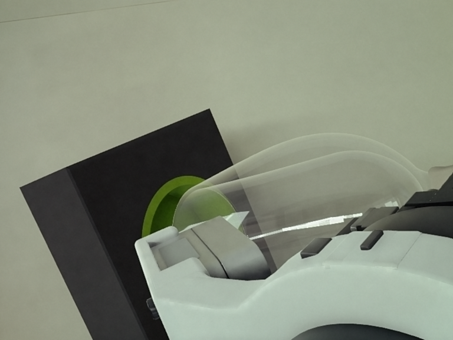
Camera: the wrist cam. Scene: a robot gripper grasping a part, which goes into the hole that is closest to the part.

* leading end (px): x=214, y=246
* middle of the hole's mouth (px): x=200, y=248
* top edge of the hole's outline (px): x=188, y=184
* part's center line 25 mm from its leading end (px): x=260, y=235
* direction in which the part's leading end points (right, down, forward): [-0.80, 0.27, 0.54]
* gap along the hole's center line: 16 mm
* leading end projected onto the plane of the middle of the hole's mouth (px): x=188, y=251
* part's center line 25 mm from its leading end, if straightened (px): x=258, y=238
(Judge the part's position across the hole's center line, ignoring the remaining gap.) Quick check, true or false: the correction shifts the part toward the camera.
False
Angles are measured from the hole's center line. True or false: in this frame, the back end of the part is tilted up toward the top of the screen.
True
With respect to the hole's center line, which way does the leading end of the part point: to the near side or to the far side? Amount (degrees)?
5° to the near side
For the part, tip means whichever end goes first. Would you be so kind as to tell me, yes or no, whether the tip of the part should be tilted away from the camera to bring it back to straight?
Yes
